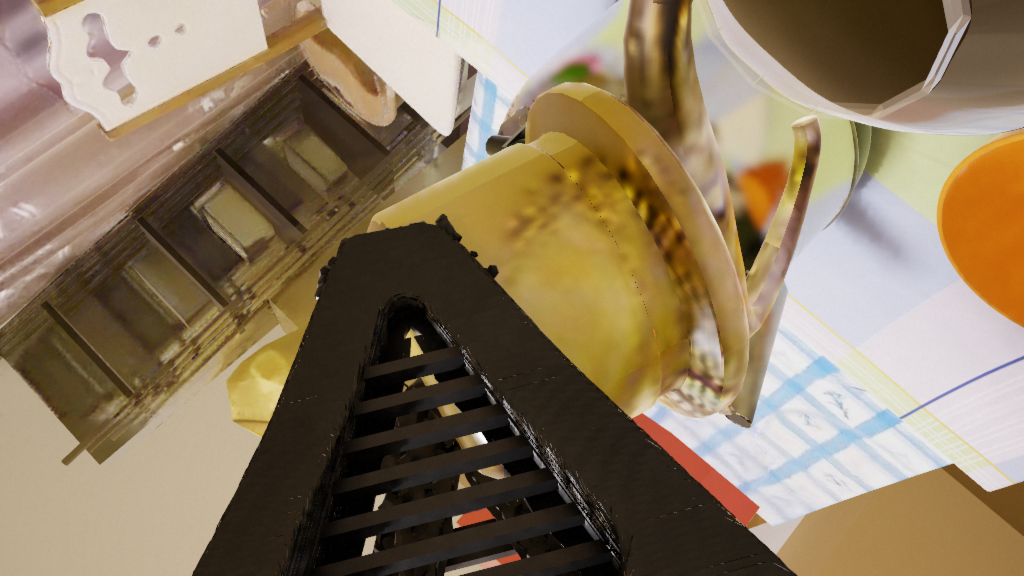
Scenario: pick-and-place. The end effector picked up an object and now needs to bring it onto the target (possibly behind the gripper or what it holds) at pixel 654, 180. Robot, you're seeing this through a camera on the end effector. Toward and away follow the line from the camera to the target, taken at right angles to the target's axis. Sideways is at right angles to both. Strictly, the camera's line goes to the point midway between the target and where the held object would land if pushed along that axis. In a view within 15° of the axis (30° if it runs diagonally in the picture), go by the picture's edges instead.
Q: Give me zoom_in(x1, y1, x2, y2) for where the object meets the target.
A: zoom_in(410, 10, 940, 540)
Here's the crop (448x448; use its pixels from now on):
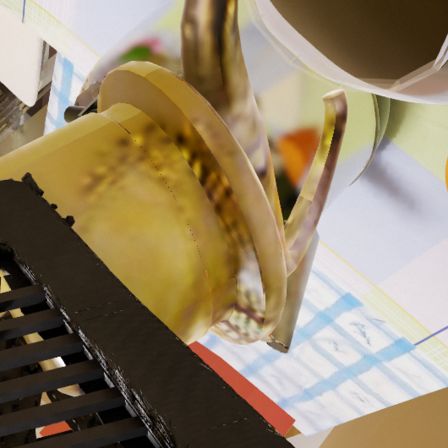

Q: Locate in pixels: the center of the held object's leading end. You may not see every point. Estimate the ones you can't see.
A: x=195, y=199

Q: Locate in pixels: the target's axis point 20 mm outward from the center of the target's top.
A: x=147, y=201

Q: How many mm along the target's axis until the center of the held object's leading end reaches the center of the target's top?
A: 11.2 mm

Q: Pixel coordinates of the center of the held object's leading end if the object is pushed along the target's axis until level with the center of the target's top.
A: x=226, y=167

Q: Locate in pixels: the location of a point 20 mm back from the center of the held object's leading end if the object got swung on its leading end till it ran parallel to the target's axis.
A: x=133, y=261

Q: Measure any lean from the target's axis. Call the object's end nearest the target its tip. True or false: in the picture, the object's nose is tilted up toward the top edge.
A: False

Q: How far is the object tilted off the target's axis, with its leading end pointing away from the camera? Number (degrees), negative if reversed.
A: -6.1
